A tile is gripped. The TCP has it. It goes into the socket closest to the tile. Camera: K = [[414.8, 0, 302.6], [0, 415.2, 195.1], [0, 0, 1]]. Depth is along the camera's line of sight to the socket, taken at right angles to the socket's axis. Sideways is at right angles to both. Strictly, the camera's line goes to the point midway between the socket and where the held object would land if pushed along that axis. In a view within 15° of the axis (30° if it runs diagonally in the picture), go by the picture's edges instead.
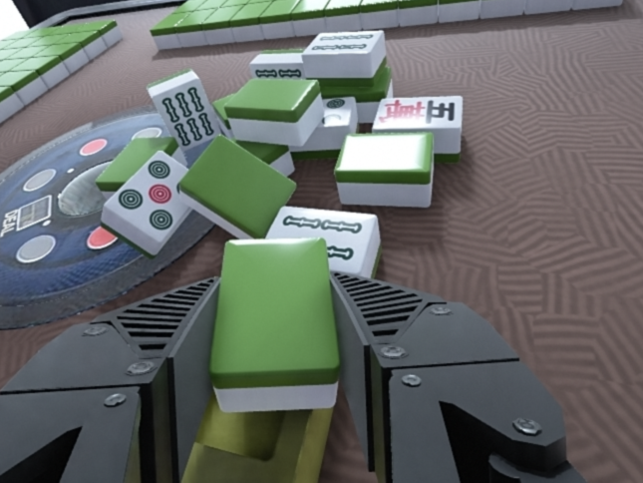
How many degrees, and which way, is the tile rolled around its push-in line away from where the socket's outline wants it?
18° counterclockwise.
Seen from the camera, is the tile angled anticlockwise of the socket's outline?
Yes
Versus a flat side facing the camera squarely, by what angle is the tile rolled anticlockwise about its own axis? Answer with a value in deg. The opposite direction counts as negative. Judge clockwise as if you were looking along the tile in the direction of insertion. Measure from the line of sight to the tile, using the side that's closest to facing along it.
-4
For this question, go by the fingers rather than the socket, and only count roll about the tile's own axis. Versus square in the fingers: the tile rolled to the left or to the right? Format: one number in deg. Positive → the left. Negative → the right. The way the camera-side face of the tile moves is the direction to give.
+1
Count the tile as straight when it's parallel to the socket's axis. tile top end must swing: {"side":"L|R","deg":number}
{"side":"L","deg":11}
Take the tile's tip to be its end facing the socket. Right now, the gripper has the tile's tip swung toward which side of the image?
Left
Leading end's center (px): (278,337)
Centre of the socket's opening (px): (246,370)
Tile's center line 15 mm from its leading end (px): (276,313)
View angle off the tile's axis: 30 degrees
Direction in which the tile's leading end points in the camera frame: [0.00, 0.76, 0.65]
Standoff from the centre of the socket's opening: 7.0 mm
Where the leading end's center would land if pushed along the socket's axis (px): (283,347)
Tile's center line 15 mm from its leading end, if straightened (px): (267,314)
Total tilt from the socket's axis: 12 degrees
